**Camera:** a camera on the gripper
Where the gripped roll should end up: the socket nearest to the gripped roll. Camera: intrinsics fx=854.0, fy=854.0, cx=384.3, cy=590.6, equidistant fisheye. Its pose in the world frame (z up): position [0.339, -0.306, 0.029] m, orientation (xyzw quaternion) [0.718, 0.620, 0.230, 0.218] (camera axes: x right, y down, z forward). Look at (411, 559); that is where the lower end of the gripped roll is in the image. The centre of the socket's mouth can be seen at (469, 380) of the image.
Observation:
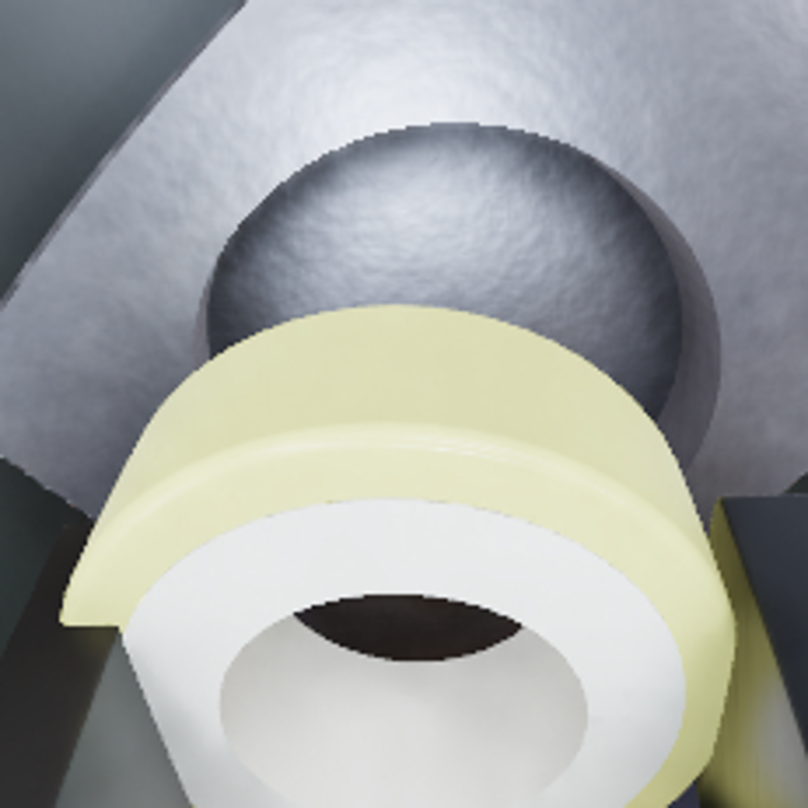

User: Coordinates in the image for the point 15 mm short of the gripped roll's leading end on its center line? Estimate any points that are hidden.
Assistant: (415, 708)
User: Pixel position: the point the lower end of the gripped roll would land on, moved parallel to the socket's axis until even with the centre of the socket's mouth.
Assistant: (398, 475)
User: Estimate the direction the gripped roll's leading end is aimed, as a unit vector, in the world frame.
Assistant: [-0.03, 0.07, -1.00]
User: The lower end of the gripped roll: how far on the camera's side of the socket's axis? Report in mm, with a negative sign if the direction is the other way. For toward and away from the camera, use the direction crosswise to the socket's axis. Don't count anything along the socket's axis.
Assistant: -7.1
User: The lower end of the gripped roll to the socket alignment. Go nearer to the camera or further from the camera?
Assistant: Nearer
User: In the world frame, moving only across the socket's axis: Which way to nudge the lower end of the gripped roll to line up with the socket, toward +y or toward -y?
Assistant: +y
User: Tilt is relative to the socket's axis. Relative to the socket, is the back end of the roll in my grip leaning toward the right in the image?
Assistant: No
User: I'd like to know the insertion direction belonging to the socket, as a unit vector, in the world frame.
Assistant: [0.00, 0.00, -1.00]
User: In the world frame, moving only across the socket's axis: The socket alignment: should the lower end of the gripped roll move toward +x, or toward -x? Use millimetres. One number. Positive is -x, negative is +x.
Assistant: 8.0
